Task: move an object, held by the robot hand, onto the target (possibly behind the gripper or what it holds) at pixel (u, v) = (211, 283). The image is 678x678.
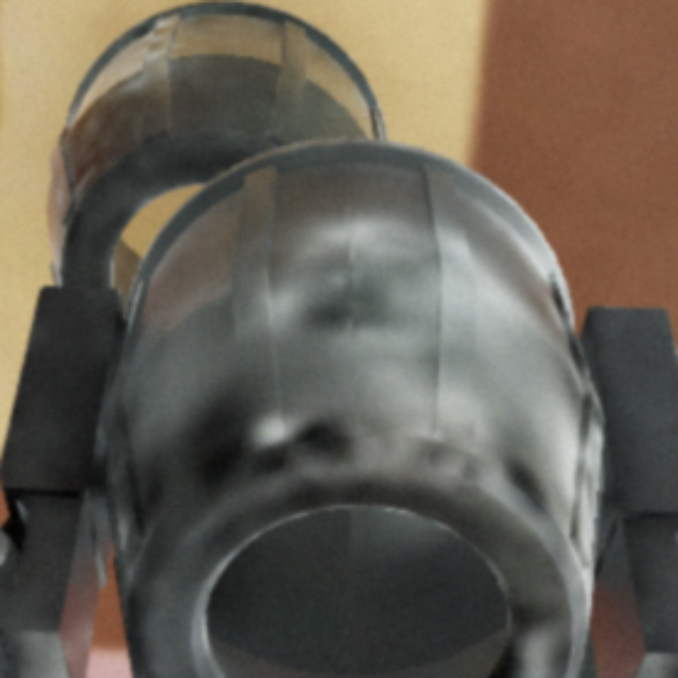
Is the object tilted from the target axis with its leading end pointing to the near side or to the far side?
Near side
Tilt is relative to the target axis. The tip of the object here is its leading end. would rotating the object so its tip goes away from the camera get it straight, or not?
yes
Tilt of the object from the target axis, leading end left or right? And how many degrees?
Right, 2°
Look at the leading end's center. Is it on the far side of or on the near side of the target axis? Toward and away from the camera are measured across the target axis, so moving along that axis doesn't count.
Far side
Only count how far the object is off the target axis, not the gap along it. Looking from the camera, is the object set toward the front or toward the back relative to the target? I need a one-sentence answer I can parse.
It is set toward the back.
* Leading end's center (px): (348, 345)
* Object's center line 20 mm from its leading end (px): (351, 450)
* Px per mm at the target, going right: 8.8
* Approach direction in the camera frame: [-0.02, -0.34, 0.94]
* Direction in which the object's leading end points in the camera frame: [0.01, -0.38, 0.92]
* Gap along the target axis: 13.3 mm
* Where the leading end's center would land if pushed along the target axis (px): (342, 294)
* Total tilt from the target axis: 3°
